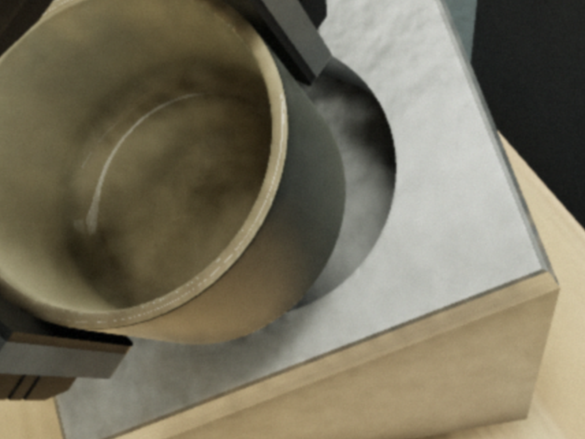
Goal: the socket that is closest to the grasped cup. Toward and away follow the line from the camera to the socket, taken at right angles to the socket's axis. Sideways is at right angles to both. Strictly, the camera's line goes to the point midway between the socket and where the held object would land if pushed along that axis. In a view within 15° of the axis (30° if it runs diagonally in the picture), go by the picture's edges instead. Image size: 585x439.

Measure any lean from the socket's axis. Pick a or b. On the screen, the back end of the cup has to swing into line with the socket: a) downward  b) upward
a
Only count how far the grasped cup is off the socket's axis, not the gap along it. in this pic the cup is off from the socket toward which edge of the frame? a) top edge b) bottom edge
b
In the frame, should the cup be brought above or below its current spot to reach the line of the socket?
Above
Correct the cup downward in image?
No
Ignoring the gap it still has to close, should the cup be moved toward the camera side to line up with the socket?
Yes
